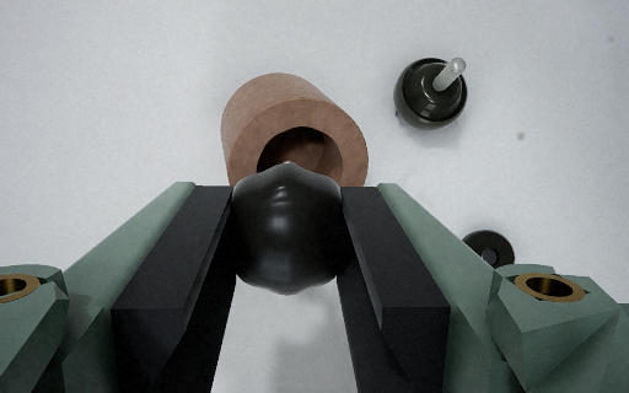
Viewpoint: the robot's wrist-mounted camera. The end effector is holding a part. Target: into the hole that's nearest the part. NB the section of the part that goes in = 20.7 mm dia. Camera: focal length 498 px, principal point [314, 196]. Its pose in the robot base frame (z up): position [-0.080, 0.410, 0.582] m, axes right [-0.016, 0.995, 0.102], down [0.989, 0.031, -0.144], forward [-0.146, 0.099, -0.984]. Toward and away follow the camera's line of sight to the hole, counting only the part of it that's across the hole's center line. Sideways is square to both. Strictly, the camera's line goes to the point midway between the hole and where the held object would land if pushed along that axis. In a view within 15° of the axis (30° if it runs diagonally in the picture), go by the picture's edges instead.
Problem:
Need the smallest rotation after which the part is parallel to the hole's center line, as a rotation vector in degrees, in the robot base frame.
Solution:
[-8, -6, 6]
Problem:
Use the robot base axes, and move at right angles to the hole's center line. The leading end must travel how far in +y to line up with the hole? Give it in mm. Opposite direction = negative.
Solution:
4.5
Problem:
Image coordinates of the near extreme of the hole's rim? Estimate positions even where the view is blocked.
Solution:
[280, 132]
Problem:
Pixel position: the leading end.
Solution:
[288, 171]
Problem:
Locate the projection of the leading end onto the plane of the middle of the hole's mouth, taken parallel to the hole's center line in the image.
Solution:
[284, 163]
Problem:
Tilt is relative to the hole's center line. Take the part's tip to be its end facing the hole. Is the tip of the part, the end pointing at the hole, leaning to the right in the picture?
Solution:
Yes
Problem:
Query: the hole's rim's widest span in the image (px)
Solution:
88 px
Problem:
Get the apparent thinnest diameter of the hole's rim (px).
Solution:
80 px
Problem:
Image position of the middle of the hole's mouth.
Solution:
[300, 169]
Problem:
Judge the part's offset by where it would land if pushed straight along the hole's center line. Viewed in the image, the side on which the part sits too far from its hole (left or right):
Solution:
Left
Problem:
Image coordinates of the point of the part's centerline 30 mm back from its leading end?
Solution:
[287, 236]
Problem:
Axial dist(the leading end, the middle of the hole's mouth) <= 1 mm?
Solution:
No
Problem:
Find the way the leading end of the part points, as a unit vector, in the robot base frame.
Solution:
[-0.60, 0.03, -0.80]
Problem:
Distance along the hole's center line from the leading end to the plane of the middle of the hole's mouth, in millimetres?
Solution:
6.6 mm
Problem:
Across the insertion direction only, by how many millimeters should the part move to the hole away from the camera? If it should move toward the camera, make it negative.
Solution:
+3.9 mm
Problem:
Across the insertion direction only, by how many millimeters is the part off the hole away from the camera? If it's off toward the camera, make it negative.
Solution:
-3.9 mm
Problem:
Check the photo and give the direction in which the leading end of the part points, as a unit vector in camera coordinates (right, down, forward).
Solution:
[-0.04, -0.48, 0.88]
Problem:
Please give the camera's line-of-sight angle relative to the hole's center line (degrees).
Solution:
23°
